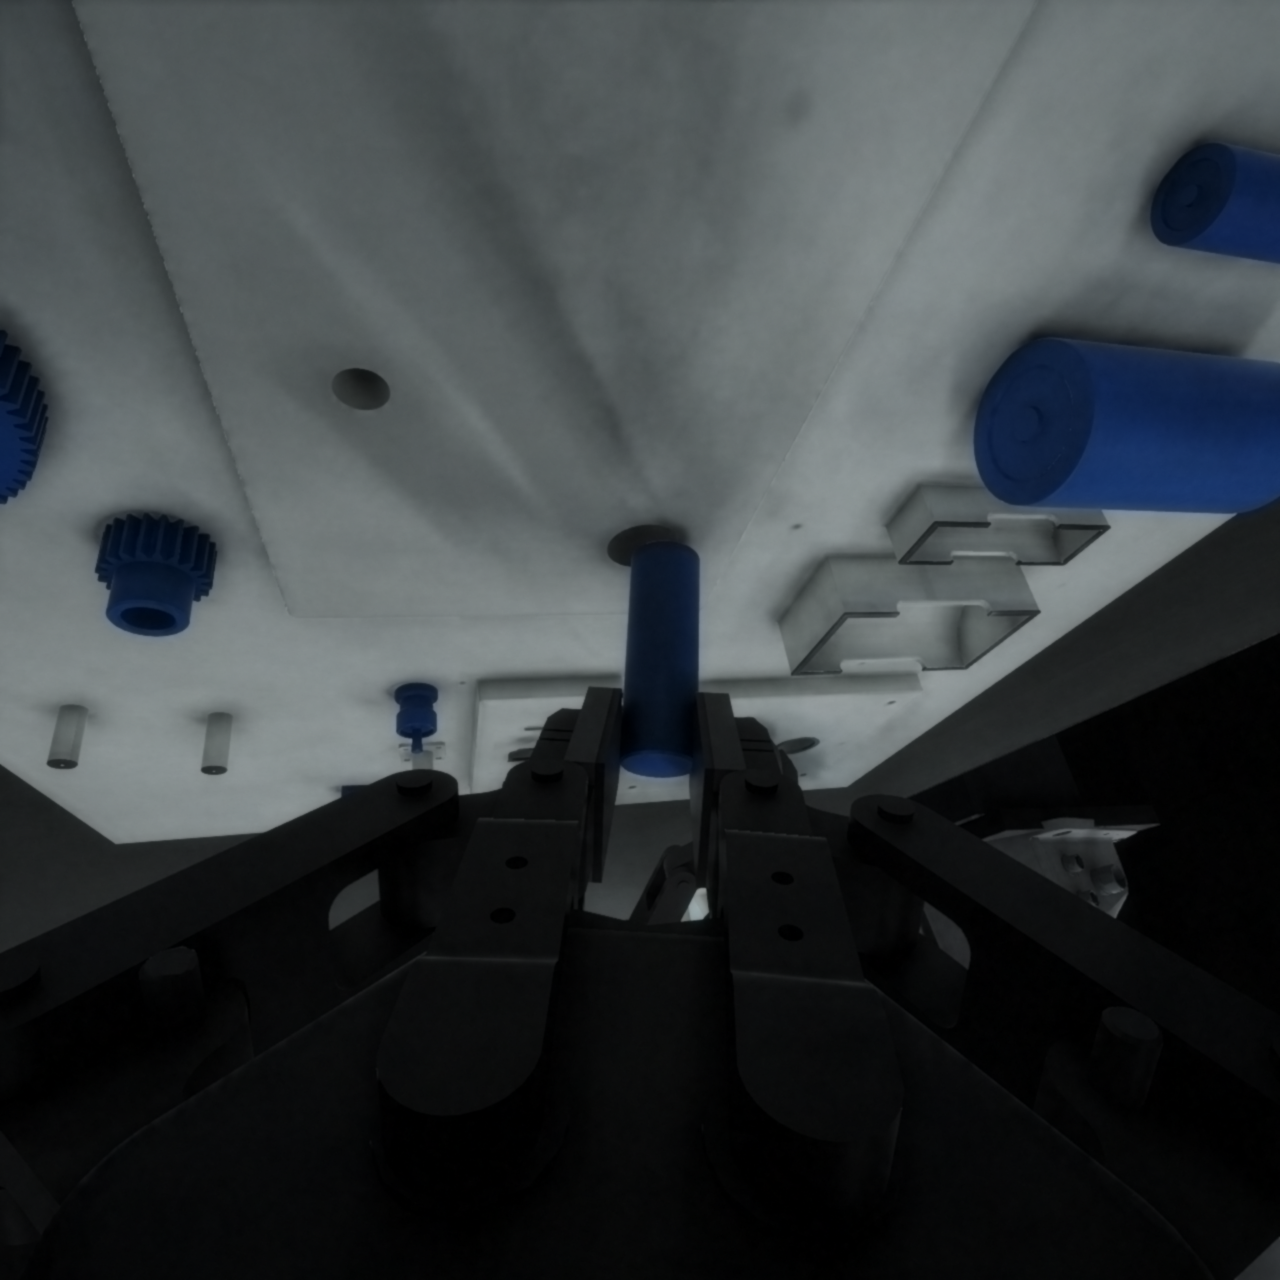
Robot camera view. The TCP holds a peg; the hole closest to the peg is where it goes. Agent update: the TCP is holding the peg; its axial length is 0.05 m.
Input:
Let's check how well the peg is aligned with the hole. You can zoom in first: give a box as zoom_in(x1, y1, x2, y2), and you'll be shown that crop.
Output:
zoom_in(490, 460, 800, 770)
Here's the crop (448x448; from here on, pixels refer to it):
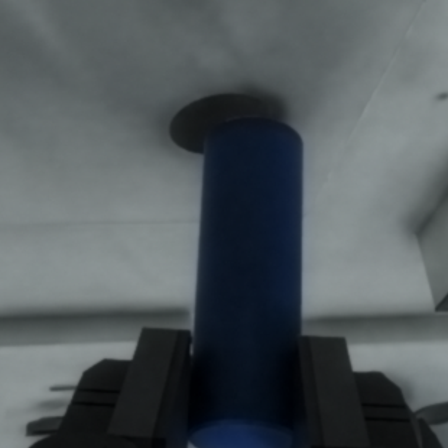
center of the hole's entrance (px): (221, 125)
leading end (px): (253, 143)
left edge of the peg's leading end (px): (204, 144)
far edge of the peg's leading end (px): (258, 169)
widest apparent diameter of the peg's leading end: 99 px
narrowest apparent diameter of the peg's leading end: 55 px
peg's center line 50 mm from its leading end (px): (241, 440)
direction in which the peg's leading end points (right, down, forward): [0.05, -0.88, 0.46]
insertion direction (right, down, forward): [-0.14, -0.88, 0.46]
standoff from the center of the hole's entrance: 4 mm
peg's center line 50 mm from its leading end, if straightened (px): (309, 437)
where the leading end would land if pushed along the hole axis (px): (249, 121)
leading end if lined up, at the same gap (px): (224, 146)
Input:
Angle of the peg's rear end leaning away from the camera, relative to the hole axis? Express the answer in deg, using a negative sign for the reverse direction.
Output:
-1
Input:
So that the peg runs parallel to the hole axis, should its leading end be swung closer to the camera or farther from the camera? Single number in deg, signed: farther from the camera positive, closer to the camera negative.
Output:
-1
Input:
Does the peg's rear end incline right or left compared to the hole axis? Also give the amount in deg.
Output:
left, 11 degrees
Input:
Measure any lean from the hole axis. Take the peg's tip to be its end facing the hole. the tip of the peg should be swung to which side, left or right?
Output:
left
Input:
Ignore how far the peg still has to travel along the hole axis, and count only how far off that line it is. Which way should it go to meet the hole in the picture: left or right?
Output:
Left
